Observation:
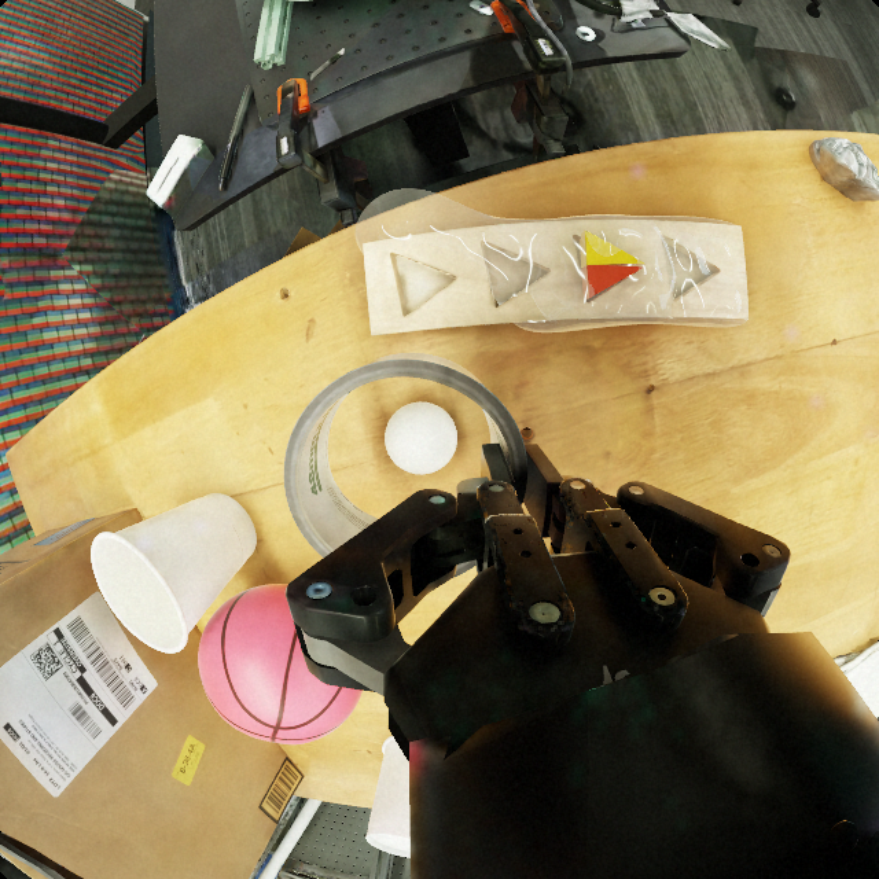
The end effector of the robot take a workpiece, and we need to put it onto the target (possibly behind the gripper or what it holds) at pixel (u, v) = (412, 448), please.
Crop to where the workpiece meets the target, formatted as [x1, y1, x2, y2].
[280, 350, 540, 610]
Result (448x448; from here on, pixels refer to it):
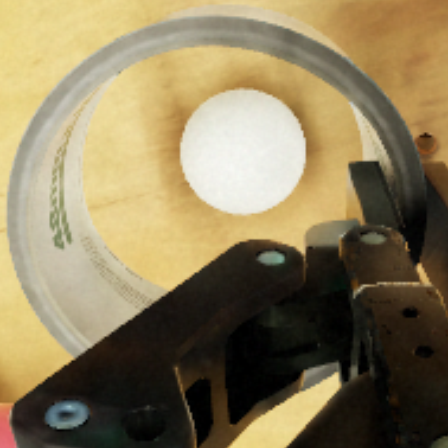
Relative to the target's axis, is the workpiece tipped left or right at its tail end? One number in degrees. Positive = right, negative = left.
12.0
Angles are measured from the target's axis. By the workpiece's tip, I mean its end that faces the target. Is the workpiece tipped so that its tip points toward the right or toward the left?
Its tip points toward the left.
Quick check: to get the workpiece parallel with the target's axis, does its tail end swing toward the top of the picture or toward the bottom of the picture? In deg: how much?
down, 1.4°
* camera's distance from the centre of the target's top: 21.5 cm
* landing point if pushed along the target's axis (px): (231, 154)
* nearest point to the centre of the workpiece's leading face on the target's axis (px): (215, 183)
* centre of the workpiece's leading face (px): (219, 168)
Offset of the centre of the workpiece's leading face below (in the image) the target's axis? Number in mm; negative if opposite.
-4
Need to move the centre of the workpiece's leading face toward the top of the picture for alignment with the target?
no
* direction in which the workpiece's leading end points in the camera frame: [-0.02, -0.24, 0.97]
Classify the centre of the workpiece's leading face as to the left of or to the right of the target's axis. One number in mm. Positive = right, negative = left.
1
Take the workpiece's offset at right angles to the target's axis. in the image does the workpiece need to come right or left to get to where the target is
left
